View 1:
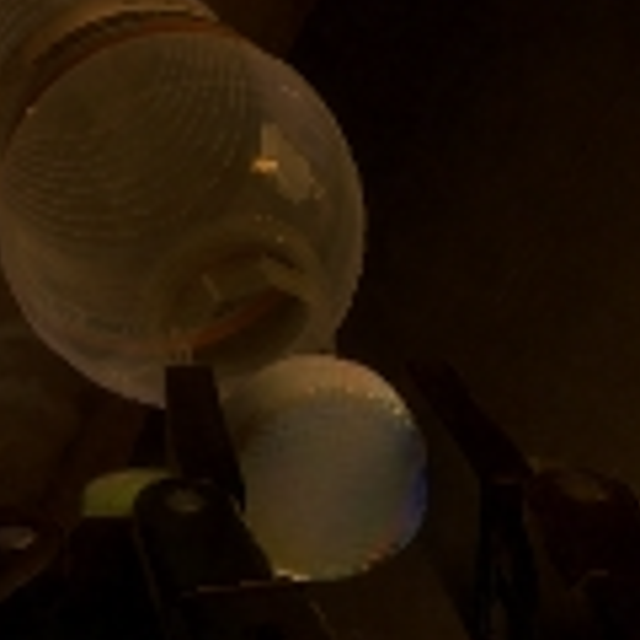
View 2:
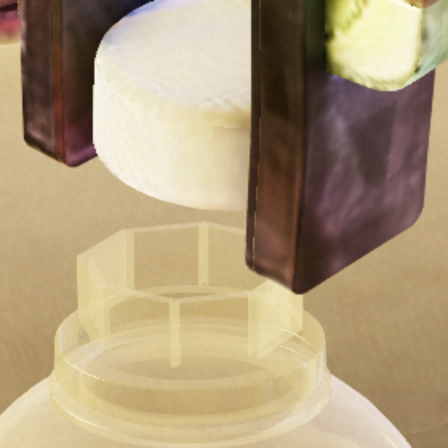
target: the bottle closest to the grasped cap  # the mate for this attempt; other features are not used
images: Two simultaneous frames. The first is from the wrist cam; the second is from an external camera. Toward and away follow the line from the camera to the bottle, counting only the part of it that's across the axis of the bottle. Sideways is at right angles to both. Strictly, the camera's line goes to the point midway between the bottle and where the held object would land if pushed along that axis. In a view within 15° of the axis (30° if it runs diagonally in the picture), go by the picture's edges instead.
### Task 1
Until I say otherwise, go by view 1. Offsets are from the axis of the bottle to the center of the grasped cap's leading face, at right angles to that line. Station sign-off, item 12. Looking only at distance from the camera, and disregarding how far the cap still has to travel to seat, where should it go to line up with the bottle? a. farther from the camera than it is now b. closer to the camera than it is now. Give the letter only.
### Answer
b

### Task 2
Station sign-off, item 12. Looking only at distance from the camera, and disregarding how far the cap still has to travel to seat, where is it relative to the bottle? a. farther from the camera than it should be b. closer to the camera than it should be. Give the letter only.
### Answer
a

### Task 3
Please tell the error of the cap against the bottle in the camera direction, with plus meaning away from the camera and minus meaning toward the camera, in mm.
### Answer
+12.1 mm

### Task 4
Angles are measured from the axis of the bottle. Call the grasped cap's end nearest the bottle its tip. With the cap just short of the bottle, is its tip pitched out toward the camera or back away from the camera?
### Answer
Back away from the camera

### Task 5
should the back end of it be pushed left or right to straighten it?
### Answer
right

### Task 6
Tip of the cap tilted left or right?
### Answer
Right

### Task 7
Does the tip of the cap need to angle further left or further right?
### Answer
Further left
